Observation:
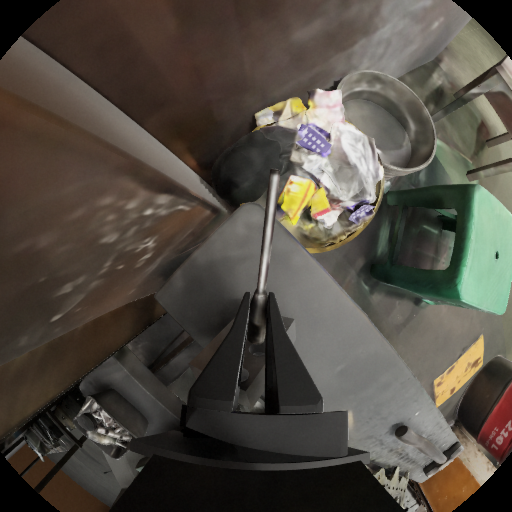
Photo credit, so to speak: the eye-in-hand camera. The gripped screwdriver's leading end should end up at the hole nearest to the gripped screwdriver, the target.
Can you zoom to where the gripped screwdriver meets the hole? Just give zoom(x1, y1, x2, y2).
zoom(180, 280, 290, 390)
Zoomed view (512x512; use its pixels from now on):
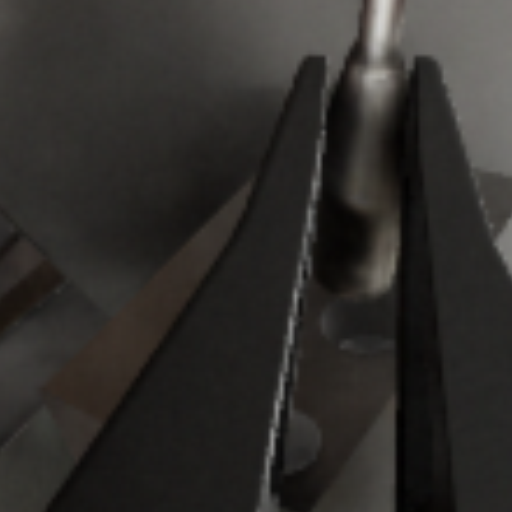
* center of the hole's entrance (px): (363, 322)
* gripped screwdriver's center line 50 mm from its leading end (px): (380, 40)
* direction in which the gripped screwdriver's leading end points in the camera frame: [-0.09, 0.86, 0.50]
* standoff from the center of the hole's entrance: 9.1 mm
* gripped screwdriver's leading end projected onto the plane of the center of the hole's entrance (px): (356, 307)
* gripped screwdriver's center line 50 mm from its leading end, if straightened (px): (301, 16)
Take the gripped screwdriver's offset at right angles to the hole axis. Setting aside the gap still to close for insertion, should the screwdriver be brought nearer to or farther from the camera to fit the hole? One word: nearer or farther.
nearer
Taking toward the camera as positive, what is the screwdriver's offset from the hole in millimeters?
-3.9 mm
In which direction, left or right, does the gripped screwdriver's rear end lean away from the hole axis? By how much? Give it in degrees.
right, 12 degrees
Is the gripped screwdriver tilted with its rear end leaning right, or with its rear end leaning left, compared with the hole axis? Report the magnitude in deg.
right, 12 degrees
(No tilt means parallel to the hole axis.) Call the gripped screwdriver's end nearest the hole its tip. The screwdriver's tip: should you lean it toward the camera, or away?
toward
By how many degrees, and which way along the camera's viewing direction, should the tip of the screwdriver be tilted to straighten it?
9° toward the camera
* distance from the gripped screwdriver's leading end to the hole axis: 4.0 mm
